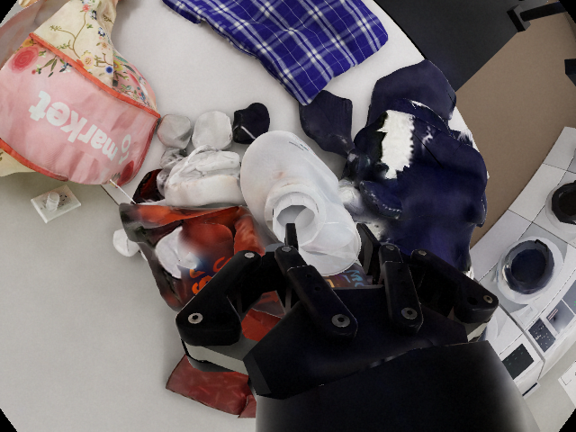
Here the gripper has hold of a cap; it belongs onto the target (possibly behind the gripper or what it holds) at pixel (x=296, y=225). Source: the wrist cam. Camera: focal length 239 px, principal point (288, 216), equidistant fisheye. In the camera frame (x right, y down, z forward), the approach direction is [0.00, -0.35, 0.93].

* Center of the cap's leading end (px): (323, 230)
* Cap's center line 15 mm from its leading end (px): (326, 241)
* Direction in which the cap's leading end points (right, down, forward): [-0.02, -0.45, 0.89]
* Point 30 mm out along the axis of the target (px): (298, 241)
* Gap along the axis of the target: 22.0 mm
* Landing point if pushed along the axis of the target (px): (319, 219)
